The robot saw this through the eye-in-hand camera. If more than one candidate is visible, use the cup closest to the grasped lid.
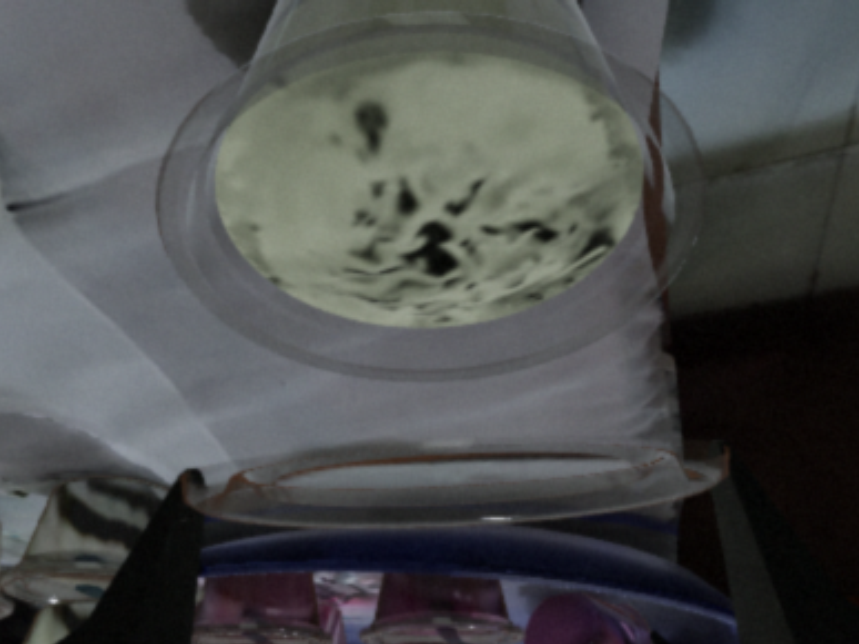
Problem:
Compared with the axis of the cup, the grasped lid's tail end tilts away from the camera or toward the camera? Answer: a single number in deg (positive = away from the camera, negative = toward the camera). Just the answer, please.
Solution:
+27
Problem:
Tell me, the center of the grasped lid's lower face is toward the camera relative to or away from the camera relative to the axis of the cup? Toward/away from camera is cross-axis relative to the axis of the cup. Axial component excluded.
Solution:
away
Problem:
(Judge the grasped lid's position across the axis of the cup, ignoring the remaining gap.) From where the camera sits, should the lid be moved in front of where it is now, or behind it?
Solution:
in front
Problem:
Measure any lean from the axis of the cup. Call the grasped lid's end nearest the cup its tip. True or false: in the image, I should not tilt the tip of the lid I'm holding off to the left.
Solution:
True
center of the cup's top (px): [428, 259]
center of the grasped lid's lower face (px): [449, 455]
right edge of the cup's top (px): [697, 249]
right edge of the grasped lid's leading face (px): [710, 441]
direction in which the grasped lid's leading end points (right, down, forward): [-0.06, -1.00, -0.04]
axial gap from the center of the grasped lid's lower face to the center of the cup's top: 25.5 mm
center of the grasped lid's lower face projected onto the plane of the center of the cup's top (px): [444, 317]
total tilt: 27°
